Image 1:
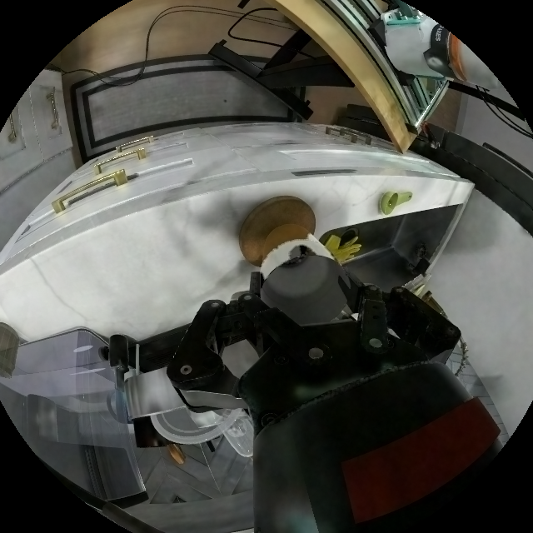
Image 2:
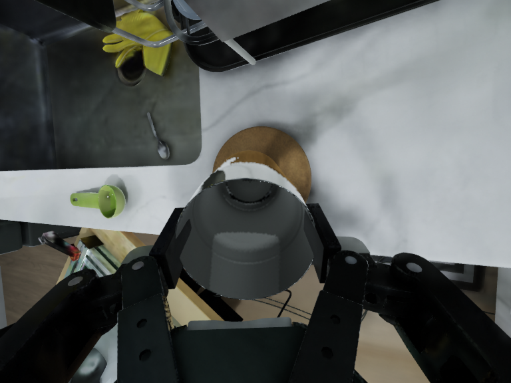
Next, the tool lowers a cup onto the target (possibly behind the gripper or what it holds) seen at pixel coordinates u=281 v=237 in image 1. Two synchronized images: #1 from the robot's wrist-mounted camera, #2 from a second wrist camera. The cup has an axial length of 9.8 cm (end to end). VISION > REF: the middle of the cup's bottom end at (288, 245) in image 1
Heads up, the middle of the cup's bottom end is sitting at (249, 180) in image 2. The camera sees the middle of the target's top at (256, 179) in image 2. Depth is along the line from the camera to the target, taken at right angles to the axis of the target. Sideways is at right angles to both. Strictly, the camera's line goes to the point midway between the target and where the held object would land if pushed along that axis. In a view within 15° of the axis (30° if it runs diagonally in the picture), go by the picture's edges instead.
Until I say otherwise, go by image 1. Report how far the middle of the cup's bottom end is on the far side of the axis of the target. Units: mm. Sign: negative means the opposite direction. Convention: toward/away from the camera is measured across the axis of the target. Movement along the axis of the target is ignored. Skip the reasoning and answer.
-0.2
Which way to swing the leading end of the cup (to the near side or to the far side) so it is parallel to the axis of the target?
Near side
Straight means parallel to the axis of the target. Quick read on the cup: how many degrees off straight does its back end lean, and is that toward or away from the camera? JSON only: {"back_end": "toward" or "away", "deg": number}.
{"back_end": "toward", "deg": 25}
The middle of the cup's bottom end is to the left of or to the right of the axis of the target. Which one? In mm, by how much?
Right, 0.4 mm
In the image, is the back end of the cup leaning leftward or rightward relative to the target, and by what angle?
Leftward, 7°
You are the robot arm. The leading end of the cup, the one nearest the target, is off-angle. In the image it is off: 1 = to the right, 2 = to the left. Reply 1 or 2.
1
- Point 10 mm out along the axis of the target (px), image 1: (285, 241)
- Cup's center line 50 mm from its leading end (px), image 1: (295, 266)
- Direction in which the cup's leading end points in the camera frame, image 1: [-0.04, -0.47, 0.88]
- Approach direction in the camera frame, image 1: [-0.39, -0.65, 0.65]
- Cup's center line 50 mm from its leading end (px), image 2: (248, 204)
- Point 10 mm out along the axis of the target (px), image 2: (253, 179)
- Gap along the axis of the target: 18.6 mm
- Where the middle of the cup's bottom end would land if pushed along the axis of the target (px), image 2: (256, 179)
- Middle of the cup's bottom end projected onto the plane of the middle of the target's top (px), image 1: (281, 236)
